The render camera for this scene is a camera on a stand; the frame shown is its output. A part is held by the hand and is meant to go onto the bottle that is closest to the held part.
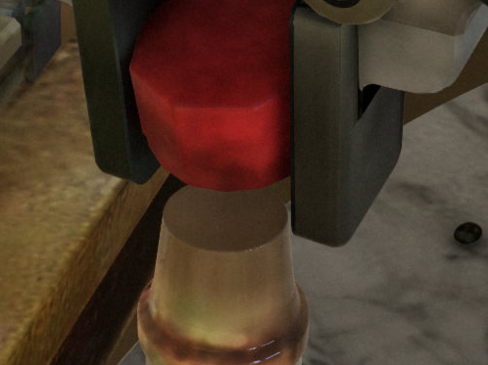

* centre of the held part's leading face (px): (238, 120)
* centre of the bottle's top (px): (225, 213)
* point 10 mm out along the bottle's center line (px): (226, 155)
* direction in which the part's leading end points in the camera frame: [0.12, 0.72, 0.68]
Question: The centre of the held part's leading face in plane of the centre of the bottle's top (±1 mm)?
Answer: no
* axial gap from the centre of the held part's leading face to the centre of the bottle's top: 21.9 mm
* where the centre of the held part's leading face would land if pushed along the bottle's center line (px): (236, 252)
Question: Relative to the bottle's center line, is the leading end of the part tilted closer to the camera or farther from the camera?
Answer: farther
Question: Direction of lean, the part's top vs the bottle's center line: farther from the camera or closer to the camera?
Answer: closer
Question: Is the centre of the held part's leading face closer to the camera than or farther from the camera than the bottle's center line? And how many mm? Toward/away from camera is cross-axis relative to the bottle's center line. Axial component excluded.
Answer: 9.1 mm closer
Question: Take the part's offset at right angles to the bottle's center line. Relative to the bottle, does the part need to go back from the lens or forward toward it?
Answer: Back from the lens, 9.1 mm.
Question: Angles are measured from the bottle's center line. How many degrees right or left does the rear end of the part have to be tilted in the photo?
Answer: 6° right.
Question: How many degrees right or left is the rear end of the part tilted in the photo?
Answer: 6° left.
